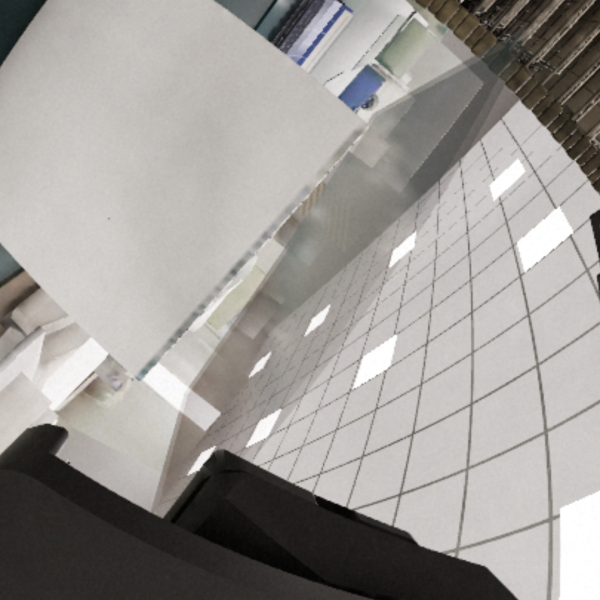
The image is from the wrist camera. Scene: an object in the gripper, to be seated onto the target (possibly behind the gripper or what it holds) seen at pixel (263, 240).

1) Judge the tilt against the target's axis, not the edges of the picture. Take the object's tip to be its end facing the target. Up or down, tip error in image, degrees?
Down 8.2°
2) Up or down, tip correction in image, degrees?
Up 8.2°
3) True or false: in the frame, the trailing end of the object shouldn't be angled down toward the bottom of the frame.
False
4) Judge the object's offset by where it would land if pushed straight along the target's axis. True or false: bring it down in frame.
False
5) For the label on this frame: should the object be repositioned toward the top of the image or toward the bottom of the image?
Top
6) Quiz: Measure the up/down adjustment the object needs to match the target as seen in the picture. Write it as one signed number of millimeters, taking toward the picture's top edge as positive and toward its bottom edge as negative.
+8 mm
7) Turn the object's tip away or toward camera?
away
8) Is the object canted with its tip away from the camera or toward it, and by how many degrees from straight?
Tip toward the camera, 4.5°
